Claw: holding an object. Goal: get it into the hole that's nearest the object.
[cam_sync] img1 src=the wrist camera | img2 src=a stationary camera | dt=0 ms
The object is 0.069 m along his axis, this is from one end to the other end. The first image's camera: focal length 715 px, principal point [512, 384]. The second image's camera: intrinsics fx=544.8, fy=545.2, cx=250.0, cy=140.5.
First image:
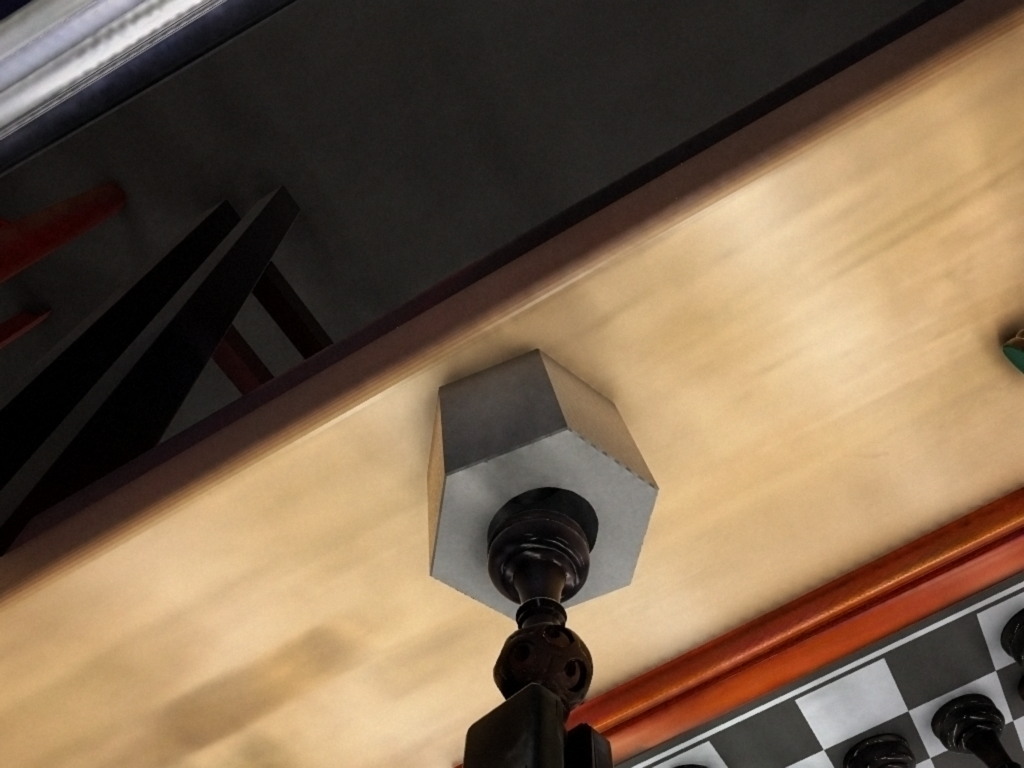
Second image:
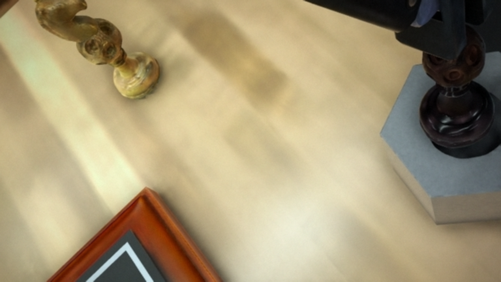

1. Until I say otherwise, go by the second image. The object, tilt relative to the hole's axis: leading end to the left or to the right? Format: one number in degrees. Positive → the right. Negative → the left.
1

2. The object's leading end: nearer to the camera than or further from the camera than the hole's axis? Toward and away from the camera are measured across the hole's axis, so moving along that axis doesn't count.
further

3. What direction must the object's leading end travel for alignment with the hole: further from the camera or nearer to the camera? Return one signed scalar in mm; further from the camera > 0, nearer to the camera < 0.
-1

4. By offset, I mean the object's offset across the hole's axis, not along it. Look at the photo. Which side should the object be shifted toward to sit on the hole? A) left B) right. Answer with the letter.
B

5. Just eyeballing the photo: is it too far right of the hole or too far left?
It's too far left.

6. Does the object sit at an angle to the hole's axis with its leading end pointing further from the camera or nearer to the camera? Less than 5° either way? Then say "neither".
nearer

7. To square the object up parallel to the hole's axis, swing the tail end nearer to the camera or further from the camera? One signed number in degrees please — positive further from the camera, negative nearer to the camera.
-7
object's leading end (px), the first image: [538, 548]
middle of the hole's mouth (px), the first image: [543, 534]
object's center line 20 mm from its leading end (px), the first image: [539, 598]
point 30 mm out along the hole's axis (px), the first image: [563, 612]
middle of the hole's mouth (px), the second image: [465, 121]
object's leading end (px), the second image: [456, 118]
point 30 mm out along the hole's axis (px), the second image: [465, 90]
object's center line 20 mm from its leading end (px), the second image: [453, 91]
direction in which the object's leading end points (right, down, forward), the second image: [0.35, 0.46, 0.81]
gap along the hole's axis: 2 mm
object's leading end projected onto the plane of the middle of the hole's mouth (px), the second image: [456, 120]
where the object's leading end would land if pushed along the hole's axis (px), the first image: [537, 543]

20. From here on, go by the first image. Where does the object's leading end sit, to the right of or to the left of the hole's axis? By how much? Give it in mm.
2 mm left
